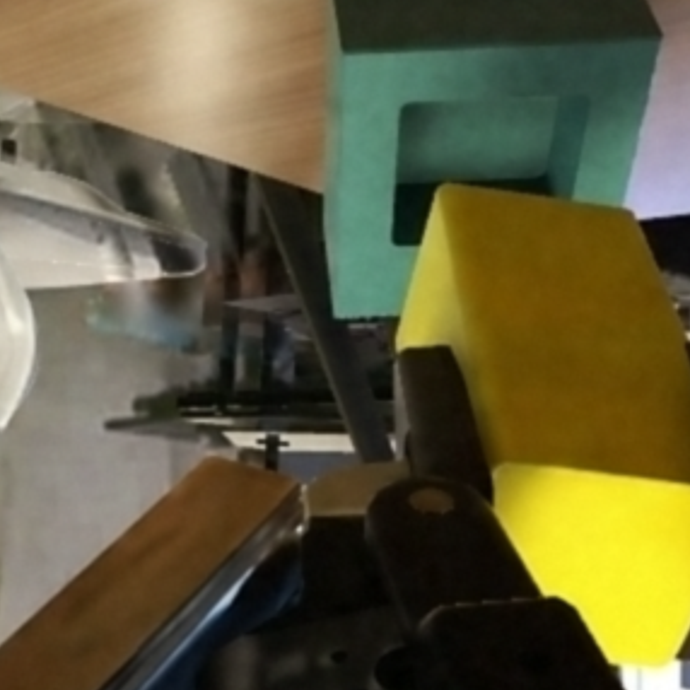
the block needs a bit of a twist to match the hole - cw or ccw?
ccw
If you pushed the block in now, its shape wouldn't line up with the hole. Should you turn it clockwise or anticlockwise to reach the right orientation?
Turn it anticlockwise.
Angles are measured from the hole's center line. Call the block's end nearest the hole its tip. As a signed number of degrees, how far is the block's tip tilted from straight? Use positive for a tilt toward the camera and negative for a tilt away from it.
-10°
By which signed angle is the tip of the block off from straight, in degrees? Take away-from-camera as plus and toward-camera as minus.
+10°
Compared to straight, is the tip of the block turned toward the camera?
No
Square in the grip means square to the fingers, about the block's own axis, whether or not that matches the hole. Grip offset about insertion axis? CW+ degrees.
+10°
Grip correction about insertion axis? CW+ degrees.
-10°
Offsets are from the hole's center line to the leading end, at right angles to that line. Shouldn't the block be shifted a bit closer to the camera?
No
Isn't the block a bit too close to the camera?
Yes
